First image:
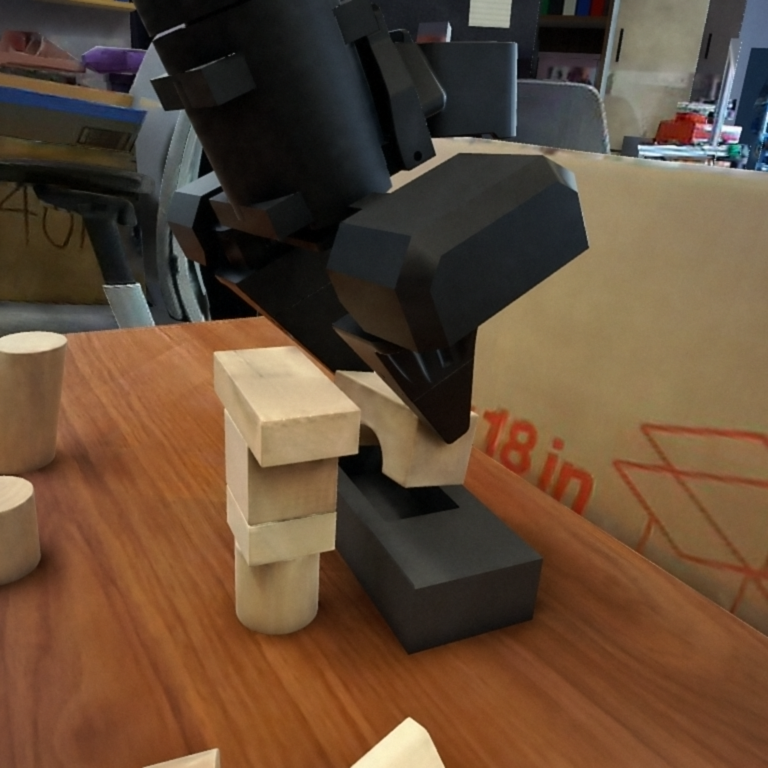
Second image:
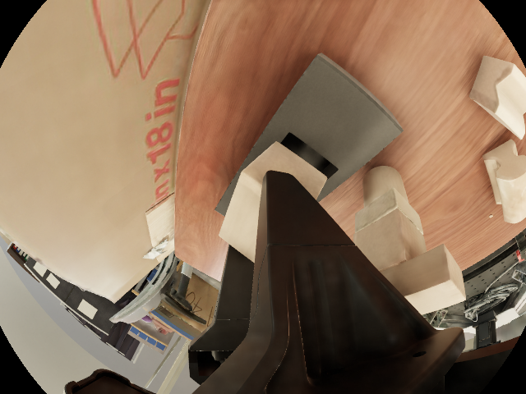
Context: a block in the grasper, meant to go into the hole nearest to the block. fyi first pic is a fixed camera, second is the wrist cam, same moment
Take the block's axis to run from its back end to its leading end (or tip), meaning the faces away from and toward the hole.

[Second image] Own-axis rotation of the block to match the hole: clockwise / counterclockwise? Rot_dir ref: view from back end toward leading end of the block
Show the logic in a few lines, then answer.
Across its leading end, its midline runs from (256, 179) to (298, 210)
Matched to the hole, that would run from (258, 177) to (296, 211)
So it's rolled about 8° counterclockwise
Final answer: clockwise

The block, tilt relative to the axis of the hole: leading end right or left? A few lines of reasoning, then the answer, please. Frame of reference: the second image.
Leading end at (277, 194)
20 mm back along its center line: (259, 218)
If it were straight, that would be at (266, 221)
The difference has a component of 7.9 px left
At about 2.0 px/mm, that's 7.9 / 2.0 = 4.0 mm
Its back end leans asin(4.0 / 20) = 12° that way, so its leading end points right
Final answer: right
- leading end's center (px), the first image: (390, 458)
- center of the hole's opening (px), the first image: (388, 476)
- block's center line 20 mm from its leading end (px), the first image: (399, 411)
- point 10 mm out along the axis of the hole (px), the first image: (389, 454)
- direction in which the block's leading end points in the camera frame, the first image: [-0.19, 0.96, 0.20]
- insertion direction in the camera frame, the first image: [-0.07, 0.93, 0.35]
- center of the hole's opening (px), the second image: (282, 185)
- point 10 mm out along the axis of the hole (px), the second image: (277, 196)
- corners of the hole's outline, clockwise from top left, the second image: (289, 131), (339, 169), (276, 222), (238, 198)
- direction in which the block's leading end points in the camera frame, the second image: [0.50, -0.59, 0.63]
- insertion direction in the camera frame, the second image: [0.32, -0.66, 0.68]
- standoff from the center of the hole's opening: 8.4 mm
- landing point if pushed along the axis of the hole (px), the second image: (281, 185)
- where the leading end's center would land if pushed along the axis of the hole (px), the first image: (388, 476)

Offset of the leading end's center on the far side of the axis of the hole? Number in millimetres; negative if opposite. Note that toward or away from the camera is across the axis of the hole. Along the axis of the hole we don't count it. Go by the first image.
0.2
